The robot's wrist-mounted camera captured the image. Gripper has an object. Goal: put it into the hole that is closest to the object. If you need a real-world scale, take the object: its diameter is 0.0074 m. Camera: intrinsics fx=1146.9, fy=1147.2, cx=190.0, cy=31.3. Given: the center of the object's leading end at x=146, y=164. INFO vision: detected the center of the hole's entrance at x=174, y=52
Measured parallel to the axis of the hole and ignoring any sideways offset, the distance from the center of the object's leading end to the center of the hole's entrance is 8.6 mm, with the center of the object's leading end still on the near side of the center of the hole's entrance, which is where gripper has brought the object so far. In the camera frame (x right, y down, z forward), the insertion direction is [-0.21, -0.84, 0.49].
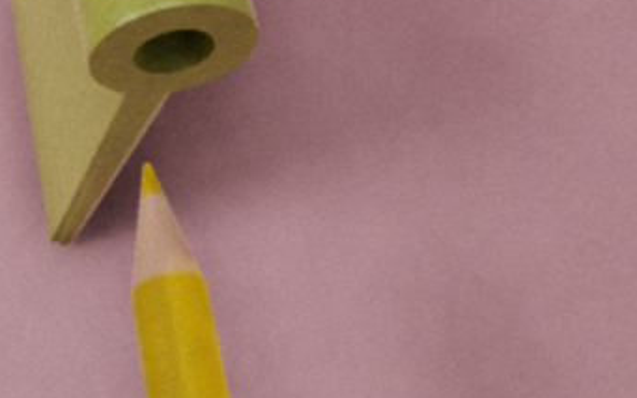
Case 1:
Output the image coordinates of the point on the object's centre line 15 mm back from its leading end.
x=171, y=306
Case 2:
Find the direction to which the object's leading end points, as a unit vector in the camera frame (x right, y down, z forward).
[-0.18, -0.82, 0.54]
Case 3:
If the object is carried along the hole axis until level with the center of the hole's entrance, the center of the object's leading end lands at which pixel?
x=130, y=90
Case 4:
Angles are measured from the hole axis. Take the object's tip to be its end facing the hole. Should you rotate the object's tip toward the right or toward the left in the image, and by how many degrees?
Toward the left, 2°
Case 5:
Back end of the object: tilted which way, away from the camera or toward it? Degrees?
Toward the camera, 3°
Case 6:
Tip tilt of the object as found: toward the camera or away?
As found, the tip is tilted 3° away from the camera.
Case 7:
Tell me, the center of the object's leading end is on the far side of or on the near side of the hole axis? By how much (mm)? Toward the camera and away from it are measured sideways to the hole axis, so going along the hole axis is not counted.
5.9 mm to the far side
